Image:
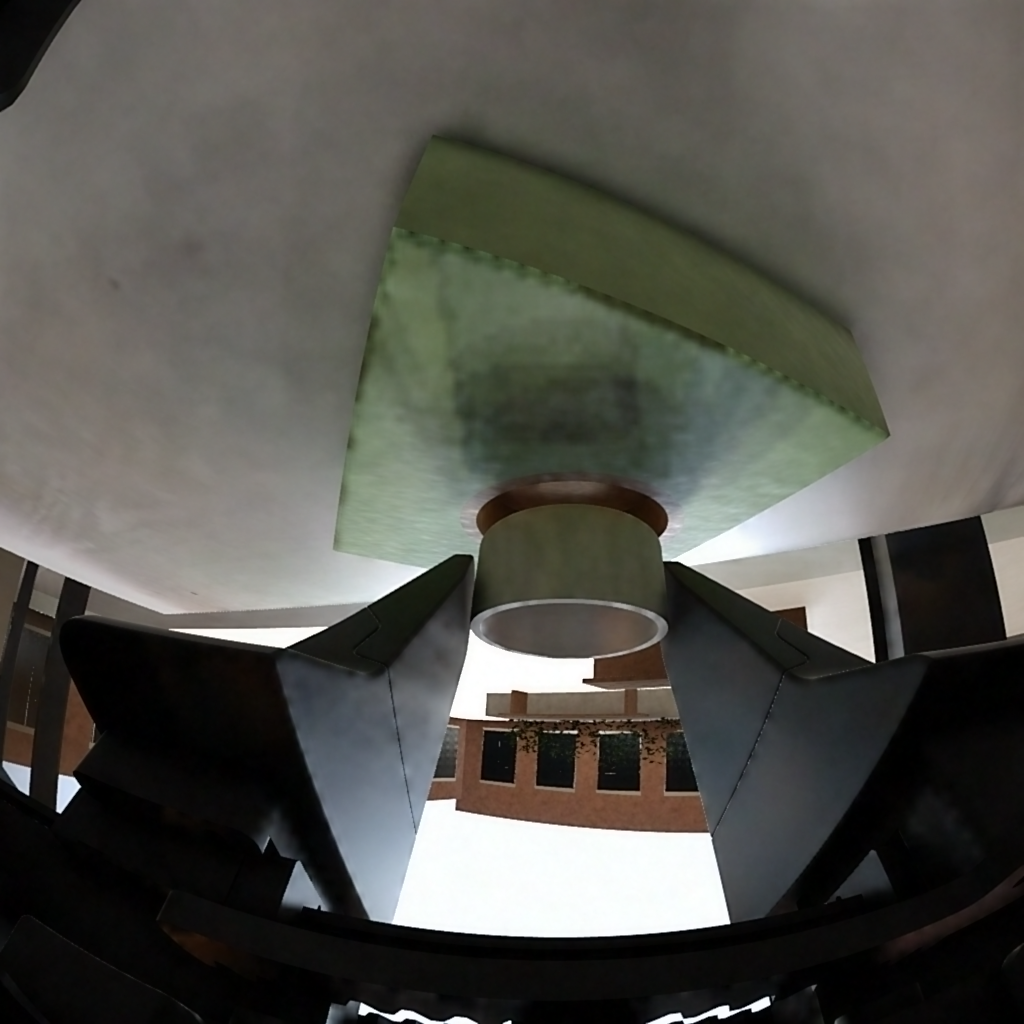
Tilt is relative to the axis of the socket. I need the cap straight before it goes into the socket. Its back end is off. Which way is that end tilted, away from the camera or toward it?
Toward the camera.
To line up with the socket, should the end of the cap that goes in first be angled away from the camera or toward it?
toward
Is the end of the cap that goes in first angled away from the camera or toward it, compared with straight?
away
